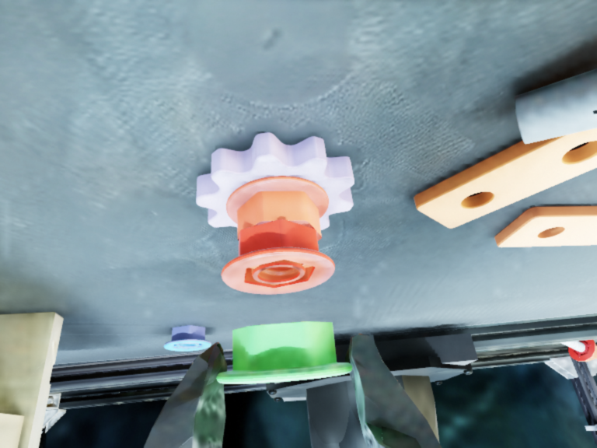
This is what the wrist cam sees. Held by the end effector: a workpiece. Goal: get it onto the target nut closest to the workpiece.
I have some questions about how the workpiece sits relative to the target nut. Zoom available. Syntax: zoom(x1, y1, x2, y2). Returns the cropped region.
zoom(130, 170, 390, 430)
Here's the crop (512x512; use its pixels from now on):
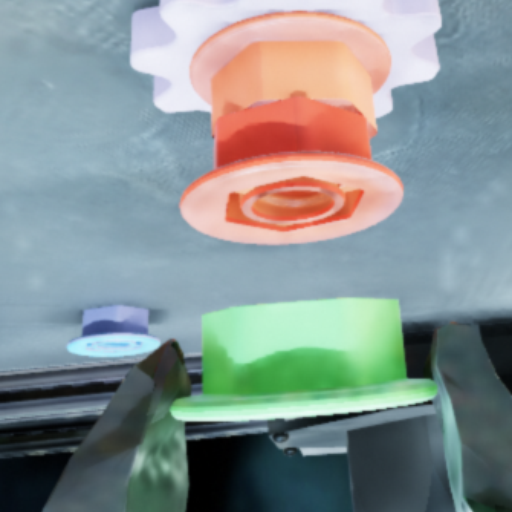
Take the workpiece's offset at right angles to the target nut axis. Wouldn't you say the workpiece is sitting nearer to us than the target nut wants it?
Yes
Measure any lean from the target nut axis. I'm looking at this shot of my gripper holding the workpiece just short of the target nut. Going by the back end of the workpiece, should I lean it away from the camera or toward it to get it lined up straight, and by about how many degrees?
Toward the camera, 10°
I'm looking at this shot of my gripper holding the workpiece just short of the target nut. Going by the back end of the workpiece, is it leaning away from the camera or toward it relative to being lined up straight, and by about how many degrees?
Away from the camera, 10°
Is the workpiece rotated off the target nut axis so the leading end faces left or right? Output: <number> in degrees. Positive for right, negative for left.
1
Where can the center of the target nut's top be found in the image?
(293, 210)
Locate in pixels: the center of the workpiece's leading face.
(299, 306)
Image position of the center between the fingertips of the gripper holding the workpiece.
(302, 331)
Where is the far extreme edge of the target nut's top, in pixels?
(295, 245)
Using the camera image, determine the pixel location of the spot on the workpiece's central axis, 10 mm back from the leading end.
(304, 385)
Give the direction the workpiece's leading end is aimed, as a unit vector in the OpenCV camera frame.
[-0.07, -0.95, 0.30]
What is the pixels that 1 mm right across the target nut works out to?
6.4
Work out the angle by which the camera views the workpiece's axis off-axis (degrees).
87°
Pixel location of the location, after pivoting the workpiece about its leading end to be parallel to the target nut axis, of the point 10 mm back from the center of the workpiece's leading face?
(305, 384)
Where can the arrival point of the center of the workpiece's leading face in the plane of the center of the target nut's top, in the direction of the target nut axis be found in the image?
(291, 187)
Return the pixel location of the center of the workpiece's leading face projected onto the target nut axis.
(301, 322)
